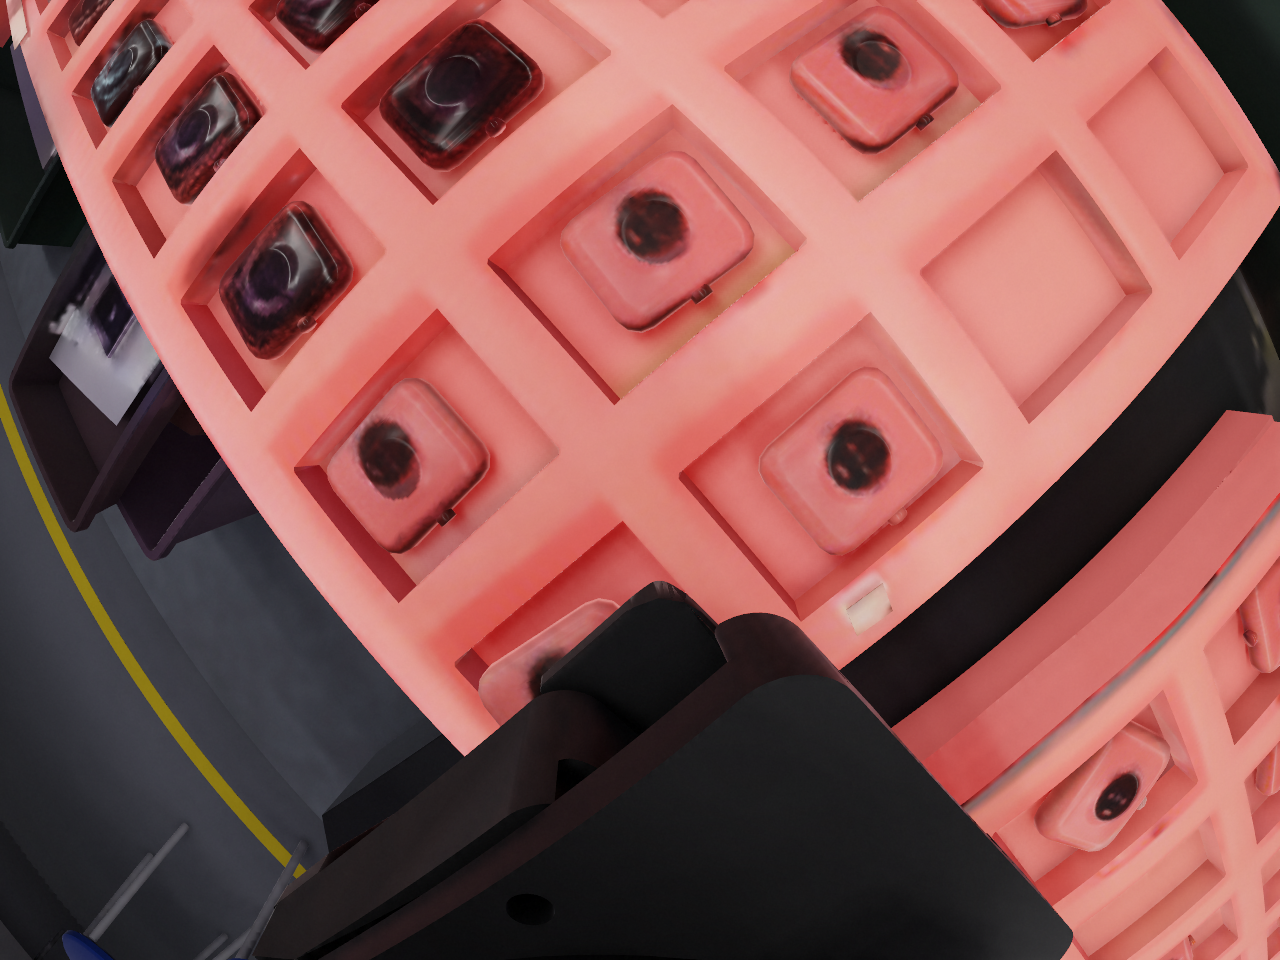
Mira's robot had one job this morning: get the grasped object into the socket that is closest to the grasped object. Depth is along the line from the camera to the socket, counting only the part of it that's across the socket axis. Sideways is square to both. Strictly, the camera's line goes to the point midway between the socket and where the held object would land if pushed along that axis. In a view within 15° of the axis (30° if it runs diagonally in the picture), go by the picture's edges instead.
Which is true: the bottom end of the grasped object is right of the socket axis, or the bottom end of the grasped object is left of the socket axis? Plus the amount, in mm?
Left, 1.4 mm
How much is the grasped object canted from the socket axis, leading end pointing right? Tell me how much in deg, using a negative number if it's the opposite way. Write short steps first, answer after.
Leading end at x=580, y=687
10 mm back along its center line: x=576, y=704
If it were straight, that would be at x=572, y=706
The difference has a component of 2.8 px right
At about 4.38 px/mm, that's 2.8 / 4.38 = 0.6 mm
Its back end leans asin(0.6 / 10) = 3° that way, so its leading end points left
=> -3
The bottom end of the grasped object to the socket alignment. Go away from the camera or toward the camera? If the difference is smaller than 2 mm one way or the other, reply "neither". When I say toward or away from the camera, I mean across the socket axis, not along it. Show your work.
Leading end at x=580, y=687, socket at x=594, y=666
Gap along the axis ≈ 8.7 mm
Pushed straight in, it lands at x=586, y=673
Its miss has a component of 9.5 px away from the camera
Scale that way ≈ 3.45 px/mm
Offset = 9.5 / 3.45 = 2.8 mm
=> Toward
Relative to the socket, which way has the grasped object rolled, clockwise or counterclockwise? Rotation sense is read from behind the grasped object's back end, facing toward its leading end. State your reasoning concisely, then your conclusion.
Across its leading end, its midline runs from x=538, y=632 to x=621, y=739
Matched to the socket, that would run from x=532, y=637 to x=627, y=735
So it's rolled about 6° clockwise
=> Clockwise
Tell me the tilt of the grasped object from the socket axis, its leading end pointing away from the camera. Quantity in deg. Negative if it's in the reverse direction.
5
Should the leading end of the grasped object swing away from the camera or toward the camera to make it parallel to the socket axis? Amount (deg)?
Toward, 5 degrees
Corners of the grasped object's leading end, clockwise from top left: x=472, y=675, x=608, y=586, x=690, y=696, x=555, y=776
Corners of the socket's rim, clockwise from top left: x=451, y=663, x=622, y=519, x=749, y=661, x=571, y=786
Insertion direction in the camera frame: [0.08, -0.13, 0.99]
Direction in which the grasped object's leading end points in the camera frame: [-0.01, -0.07, 1.00]
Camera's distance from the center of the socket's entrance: 16.2 cm
